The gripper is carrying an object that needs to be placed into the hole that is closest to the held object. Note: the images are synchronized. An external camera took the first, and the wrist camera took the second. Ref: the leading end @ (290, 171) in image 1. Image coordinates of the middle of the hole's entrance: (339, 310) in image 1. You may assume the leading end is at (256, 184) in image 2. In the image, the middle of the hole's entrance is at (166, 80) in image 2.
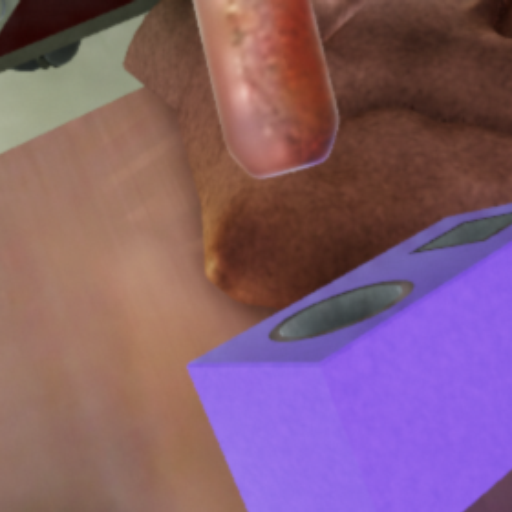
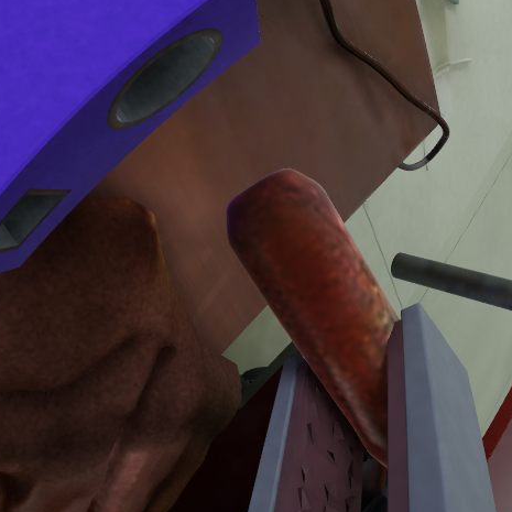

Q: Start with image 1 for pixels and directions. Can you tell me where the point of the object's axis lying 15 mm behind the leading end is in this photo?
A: (269, 77)
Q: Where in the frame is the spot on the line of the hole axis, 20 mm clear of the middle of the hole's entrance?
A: (296, 198)
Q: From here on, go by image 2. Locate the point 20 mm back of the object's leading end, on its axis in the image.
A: (317, 286)
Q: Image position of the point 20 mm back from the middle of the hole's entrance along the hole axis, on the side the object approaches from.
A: (237, 165)
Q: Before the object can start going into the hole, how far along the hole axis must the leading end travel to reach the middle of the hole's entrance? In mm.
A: 24.5 mm
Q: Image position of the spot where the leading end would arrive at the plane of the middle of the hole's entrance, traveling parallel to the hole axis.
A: (166, 76)
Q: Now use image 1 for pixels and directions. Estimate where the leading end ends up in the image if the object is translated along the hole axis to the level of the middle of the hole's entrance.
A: (343, 310)
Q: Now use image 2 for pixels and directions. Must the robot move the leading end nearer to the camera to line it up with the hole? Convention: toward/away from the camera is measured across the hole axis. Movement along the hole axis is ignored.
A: No
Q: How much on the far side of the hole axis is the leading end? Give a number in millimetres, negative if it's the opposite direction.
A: -1.6
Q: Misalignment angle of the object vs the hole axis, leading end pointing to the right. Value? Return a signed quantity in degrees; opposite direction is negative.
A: 9
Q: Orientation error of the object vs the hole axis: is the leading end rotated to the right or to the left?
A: Right
